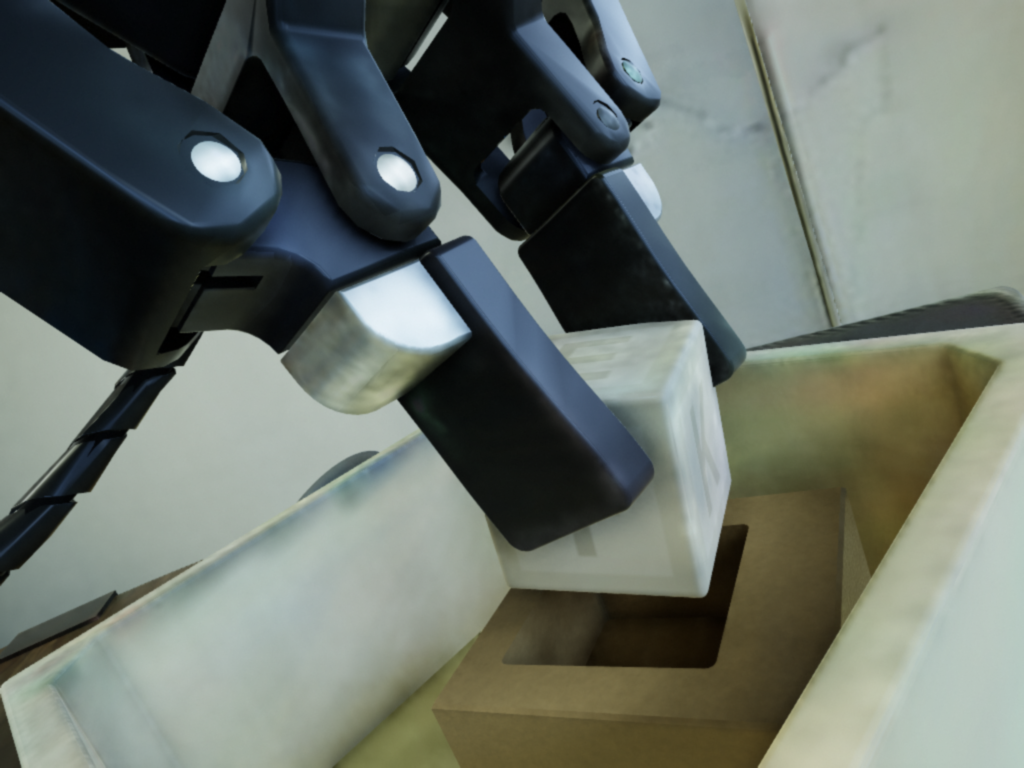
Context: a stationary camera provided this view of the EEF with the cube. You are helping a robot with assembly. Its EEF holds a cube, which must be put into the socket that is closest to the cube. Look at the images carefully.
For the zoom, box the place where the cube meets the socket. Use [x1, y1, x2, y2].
[360, 318, 810, 768]
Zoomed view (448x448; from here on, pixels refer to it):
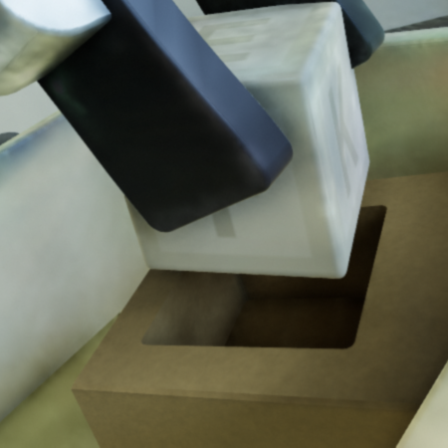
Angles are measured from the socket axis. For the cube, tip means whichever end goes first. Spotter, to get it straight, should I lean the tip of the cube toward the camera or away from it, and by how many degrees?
Toward the camera, 5°
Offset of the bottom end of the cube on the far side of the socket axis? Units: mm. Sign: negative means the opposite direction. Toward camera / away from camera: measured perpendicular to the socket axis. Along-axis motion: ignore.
5.9
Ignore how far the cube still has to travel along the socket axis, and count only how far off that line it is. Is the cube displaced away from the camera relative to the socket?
Yes
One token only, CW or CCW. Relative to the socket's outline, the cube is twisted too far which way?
CCW
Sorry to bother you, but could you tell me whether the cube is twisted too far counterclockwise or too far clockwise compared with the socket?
Counterclockwise
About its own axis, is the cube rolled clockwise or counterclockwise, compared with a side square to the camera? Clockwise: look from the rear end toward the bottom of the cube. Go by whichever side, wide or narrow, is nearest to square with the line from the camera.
clockwise
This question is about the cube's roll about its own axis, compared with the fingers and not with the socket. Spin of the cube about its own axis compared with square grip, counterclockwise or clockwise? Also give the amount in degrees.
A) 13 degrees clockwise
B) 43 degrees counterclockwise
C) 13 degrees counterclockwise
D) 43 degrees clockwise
C
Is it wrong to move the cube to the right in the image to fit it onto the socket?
Yes
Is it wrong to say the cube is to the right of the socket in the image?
No
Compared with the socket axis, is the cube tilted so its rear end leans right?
yes
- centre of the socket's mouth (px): (268, 271)
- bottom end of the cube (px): (263, 214)
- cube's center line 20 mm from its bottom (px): (237, 102)
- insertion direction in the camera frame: [0.36, 0.90, 0.24]
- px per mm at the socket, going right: 6.5
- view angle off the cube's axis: 57 degrees
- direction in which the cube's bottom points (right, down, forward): [0.25, 0.91, 0.32]
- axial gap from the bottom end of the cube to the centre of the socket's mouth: 6.1 mm
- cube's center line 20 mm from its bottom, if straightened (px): (221, 103)
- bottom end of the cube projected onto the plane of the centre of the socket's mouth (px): (276, 246)
